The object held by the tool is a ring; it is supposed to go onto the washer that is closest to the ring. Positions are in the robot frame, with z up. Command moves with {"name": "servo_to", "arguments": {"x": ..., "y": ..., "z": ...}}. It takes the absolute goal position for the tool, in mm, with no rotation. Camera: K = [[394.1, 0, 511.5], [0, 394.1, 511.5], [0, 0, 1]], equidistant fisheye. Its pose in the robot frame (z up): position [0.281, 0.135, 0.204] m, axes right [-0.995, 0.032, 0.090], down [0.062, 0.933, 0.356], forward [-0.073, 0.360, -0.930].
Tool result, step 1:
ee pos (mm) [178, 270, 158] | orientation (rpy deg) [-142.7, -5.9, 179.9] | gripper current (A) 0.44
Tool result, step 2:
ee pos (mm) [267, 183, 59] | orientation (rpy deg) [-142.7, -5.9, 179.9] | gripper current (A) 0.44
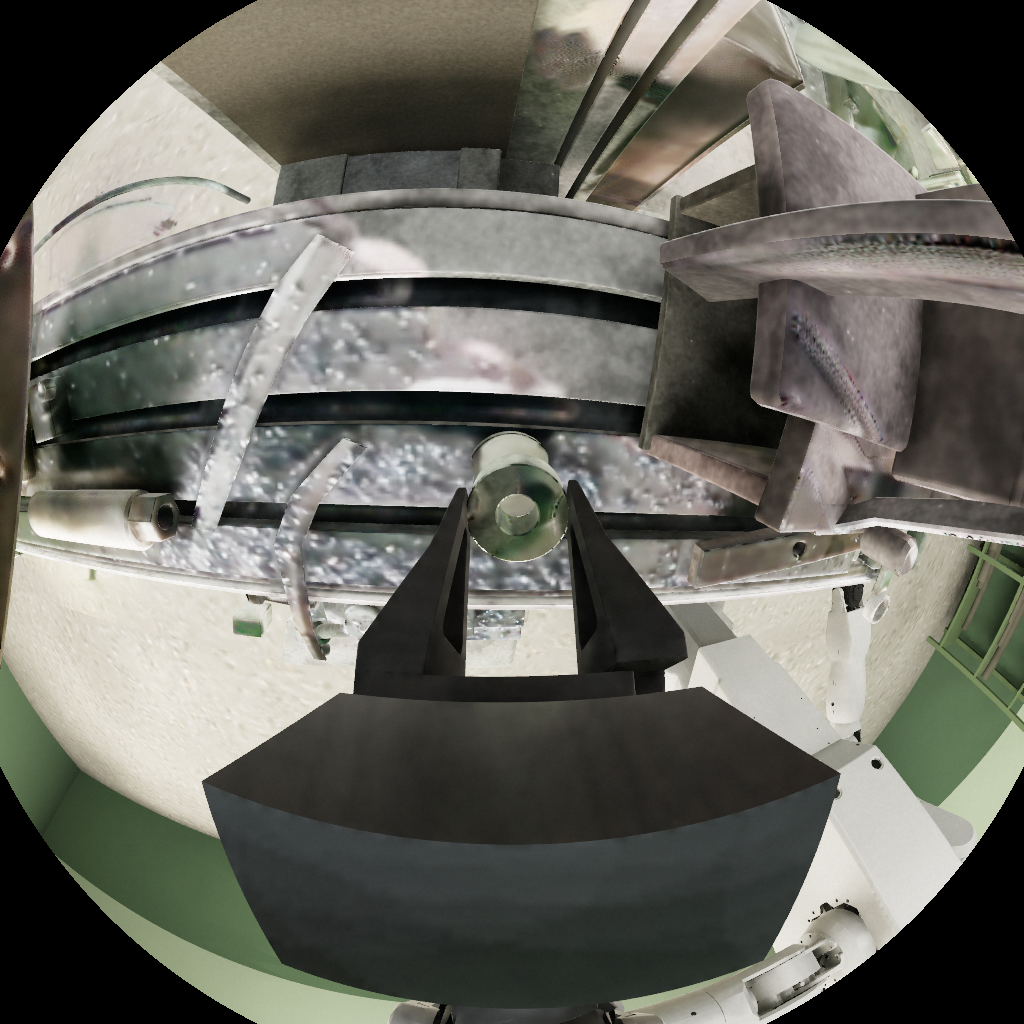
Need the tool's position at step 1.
[178, 270, 158]

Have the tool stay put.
{"name": "servo_to", "arguments": {"x": 267, "y": 183, "z": 59}}

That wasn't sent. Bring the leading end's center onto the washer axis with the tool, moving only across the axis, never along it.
{"name": "servo_to", "arguments": {"x": 267, "y": 183, "z": 59}}
